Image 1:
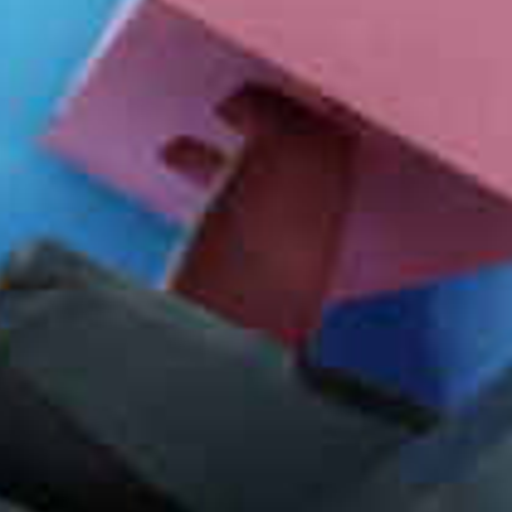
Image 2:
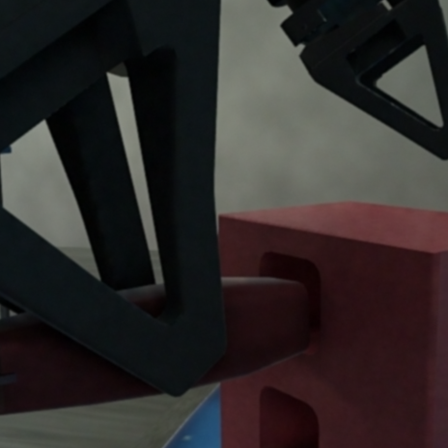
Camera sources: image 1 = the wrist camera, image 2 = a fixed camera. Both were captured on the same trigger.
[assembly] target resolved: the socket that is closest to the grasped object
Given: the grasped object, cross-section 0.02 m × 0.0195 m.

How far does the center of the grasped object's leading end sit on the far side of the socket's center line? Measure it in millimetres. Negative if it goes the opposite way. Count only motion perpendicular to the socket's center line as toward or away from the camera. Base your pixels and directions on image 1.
2.5
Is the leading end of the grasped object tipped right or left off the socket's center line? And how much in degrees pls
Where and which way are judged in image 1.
Left, 3°
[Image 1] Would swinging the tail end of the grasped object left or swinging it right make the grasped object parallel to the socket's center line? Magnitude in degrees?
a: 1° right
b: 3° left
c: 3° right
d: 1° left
b
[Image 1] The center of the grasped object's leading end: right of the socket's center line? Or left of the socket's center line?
Right
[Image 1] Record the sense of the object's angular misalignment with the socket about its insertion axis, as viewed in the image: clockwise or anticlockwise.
anticlockwise
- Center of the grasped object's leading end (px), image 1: (295, 162)
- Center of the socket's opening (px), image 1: (295, 133)
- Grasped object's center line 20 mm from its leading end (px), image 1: (243, 288)
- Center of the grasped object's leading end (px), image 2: (284, 314)
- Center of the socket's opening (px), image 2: (288, 301)
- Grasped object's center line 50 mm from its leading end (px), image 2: (82, 351)
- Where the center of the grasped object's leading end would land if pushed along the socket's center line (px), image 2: (294, 312)
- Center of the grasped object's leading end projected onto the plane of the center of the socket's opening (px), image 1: (304, 144)
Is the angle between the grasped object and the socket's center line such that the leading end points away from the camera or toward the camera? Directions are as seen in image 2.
Away
